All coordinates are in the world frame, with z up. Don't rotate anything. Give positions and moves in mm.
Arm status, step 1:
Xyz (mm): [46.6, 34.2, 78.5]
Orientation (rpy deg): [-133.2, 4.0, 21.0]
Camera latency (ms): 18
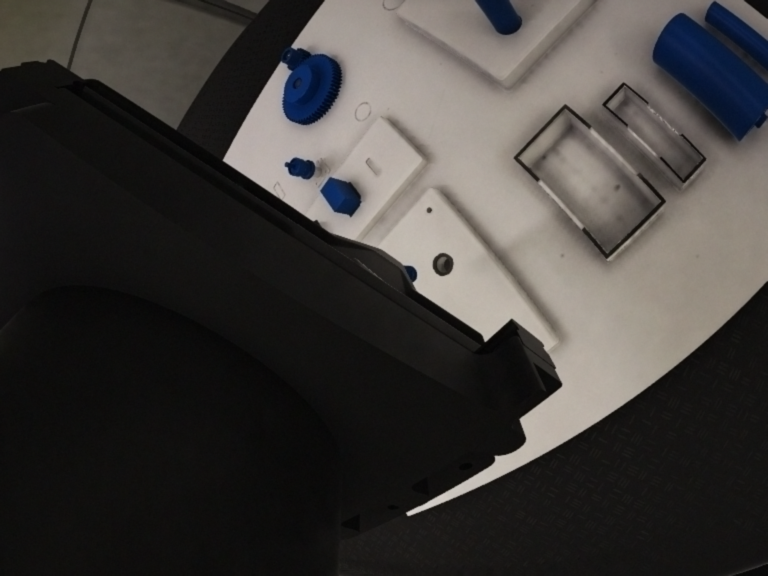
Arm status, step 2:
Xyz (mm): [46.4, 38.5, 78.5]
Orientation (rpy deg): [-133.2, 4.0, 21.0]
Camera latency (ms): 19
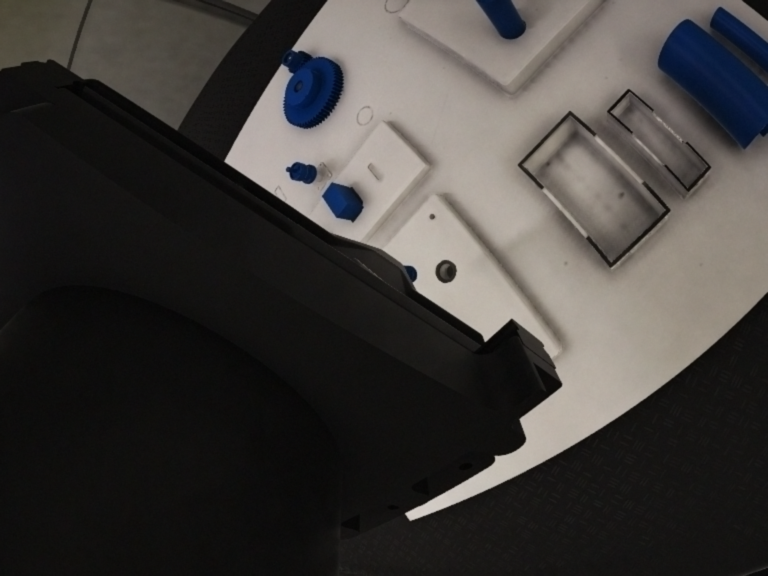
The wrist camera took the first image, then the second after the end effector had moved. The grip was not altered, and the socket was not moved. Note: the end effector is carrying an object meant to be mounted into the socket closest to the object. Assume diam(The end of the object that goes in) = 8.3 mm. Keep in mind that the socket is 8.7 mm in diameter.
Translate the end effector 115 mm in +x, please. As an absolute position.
[161.4, 38.5, 78.5]
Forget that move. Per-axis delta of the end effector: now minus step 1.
[-0.2, 4.3, 0.0]
